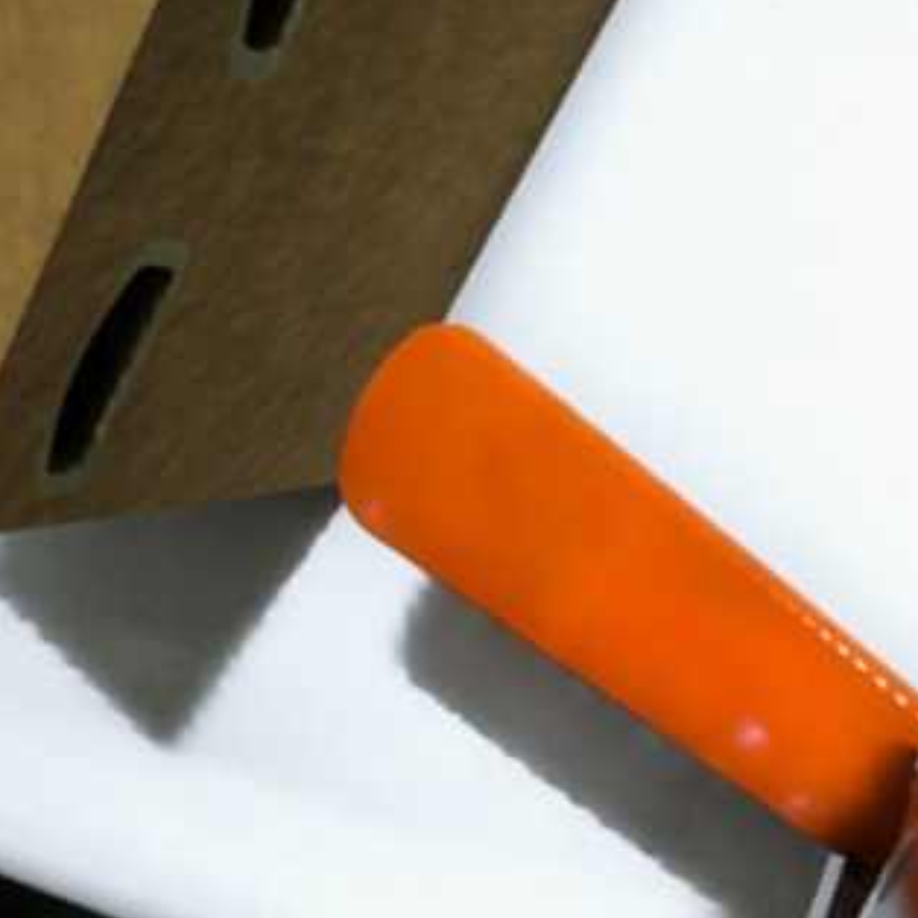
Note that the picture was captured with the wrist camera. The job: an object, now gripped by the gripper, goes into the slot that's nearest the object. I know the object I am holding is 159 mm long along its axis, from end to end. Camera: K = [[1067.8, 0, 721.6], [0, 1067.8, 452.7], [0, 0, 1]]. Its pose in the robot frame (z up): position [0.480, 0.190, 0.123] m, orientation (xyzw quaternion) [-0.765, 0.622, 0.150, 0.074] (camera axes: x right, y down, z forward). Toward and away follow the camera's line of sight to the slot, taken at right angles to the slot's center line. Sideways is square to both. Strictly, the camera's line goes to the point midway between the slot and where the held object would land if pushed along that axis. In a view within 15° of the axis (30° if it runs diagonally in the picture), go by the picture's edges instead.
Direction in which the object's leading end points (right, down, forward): [-0.80, -0.56, 0.21]

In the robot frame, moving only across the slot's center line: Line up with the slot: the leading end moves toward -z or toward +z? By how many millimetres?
10 mm +z
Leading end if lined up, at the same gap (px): [245, 492]
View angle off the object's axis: 61°
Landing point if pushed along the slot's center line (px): [231, 288]
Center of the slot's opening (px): [102, 372]

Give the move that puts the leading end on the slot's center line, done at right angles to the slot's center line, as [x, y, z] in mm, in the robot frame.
[-9.4, 3.9, 10.5]
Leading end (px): [369, 396]

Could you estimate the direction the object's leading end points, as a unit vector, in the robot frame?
[0.37, 0.93, 0.02]

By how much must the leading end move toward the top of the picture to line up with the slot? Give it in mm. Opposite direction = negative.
-14

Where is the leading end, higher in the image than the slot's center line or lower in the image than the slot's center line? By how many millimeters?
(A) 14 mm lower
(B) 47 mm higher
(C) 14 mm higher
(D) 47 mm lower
C

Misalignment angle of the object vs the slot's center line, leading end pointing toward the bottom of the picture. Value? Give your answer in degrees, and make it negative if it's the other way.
1
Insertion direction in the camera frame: [-0.79, -0.57, 0.23]

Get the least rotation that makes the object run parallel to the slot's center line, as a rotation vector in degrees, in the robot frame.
[-1, 0, -1]
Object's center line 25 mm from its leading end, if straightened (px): [563, 548]

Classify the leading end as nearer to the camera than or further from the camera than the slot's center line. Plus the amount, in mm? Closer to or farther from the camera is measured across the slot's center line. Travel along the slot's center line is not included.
4 mm further
